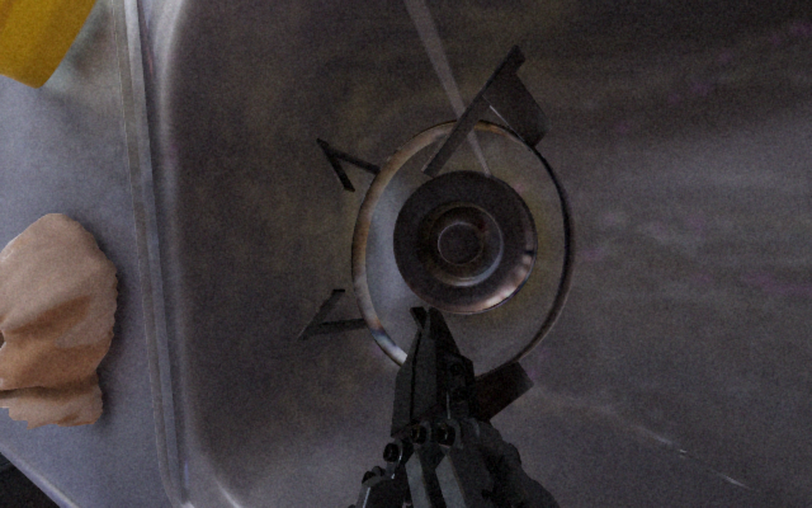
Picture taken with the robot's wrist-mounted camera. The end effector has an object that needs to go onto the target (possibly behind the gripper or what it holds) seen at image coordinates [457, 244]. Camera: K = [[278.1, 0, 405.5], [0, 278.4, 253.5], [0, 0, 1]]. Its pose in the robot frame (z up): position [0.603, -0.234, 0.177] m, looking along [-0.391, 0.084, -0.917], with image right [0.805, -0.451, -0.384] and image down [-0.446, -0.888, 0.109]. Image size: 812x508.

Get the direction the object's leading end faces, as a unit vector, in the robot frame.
[0.23, -0.32, -0.92]
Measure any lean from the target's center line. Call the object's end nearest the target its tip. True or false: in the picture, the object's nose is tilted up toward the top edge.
False
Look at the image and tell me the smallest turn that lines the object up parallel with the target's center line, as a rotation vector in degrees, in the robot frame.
[19, 13, 0]
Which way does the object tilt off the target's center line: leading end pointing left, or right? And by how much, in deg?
21° right
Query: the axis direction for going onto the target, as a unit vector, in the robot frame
[0.00, 0.00, -1.00]
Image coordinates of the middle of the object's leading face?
[439, 250]
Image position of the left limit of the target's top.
[404, 242]
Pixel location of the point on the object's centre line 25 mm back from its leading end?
[418, 246]
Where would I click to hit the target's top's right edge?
[518, 246]
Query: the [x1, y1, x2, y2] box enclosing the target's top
[404, 186, 517, 300]
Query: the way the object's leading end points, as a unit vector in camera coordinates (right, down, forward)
[0.68, 0.09, 0.73]
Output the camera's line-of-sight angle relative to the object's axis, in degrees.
37
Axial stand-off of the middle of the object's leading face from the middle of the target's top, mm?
Can't tell exactly when looking along the axis: probably 44 to 73 mm. A look from the side would help.
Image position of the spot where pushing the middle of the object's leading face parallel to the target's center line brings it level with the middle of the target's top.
[457, 243]
